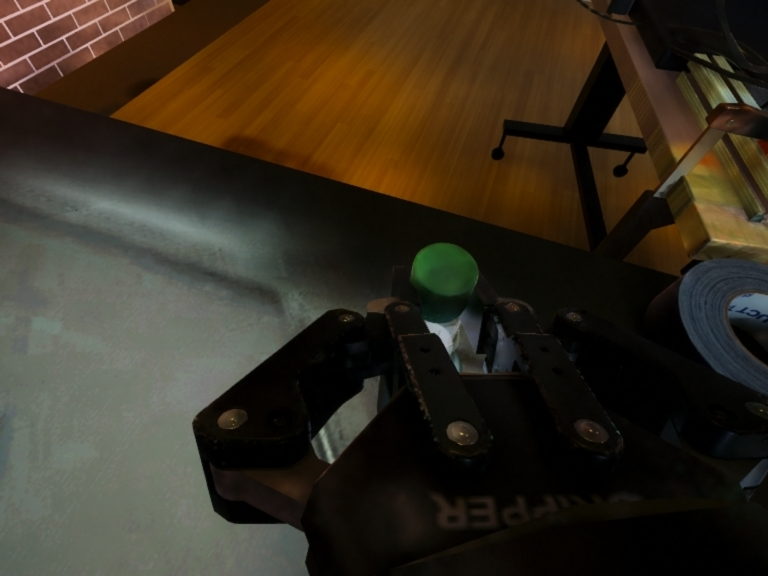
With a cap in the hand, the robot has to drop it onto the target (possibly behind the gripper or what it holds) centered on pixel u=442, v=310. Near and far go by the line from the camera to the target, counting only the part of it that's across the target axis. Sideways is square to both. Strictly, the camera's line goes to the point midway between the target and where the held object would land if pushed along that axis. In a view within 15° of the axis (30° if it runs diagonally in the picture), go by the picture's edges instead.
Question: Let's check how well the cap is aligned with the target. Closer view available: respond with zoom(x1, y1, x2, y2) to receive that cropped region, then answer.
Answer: zoom(380, 260, 480, 360)
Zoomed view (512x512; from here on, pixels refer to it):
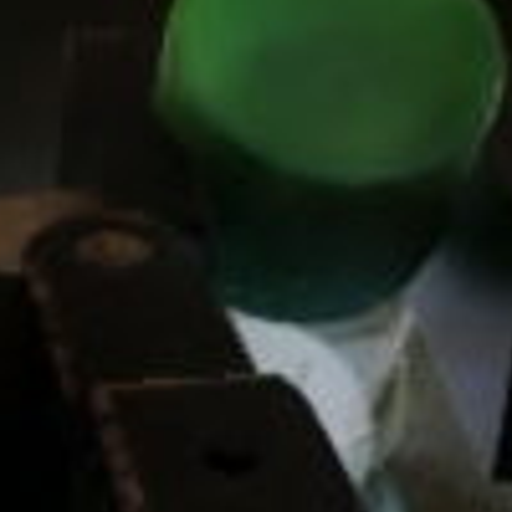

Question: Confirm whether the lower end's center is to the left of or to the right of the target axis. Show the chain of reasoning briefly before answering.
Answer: Lower end at [290, 193], target at [317, 259]
Gap along the axis ≈ 8.5 mm
Pushed straight on, it lands at [273, 245]
Its miss has a component of 46.6 px left
Scale that way ≈ 11.62 px/mm
Offset = 46.6 / 11.62 = 4.0 mm
=> left
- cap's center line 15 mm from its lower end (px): [321, 94]
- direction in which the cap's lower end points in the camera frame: [-0.04, 0.53, 0.85]
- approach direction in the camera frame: [-0.05, 0.55, 0.83]
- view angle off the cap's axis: 32°
